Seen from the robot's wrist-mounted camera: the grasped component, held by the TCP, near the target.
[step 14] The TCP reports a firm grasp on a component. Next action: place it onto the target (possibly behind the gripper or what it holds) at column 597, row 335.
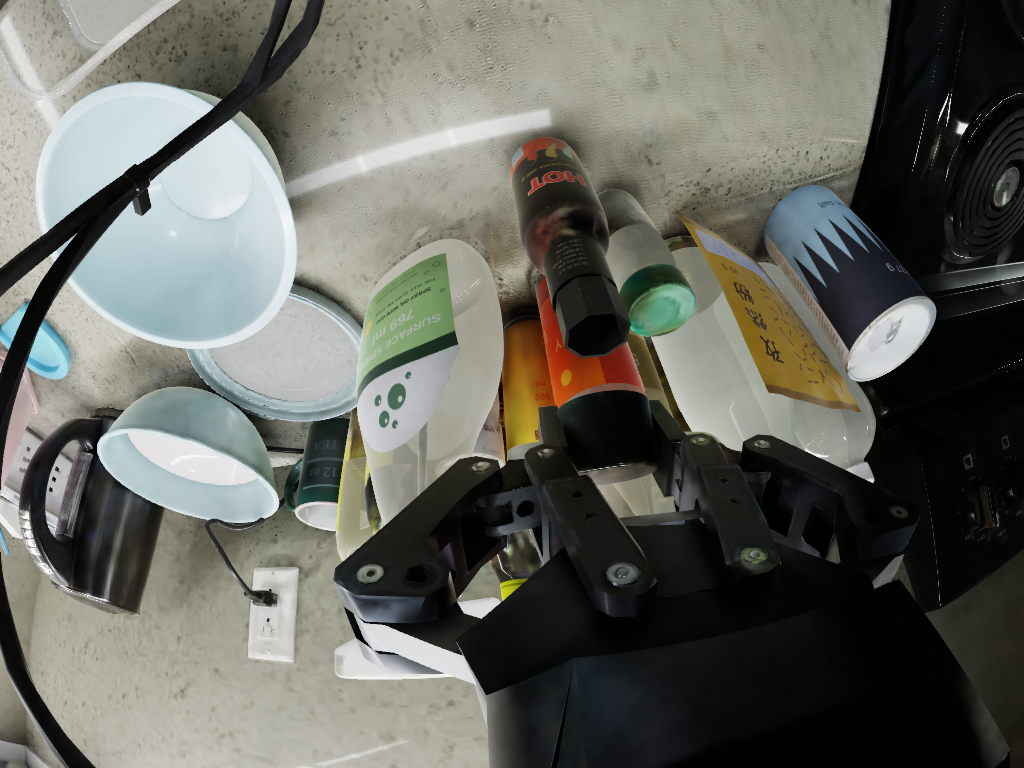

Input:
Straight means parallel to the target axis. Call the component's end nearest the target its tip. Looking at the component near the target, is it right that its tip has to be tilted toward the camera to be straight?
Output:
No
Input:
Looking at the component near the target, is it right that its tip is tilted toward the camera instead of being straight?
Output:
Yes
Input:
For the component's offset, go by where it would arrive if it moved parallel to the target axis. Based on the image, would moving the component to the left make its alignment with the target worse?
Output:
Yes
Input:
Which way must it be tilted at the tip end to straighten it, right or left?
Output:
left
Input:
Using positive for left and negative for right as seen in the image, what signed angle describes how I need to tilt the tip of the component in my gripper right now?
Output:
6.3°
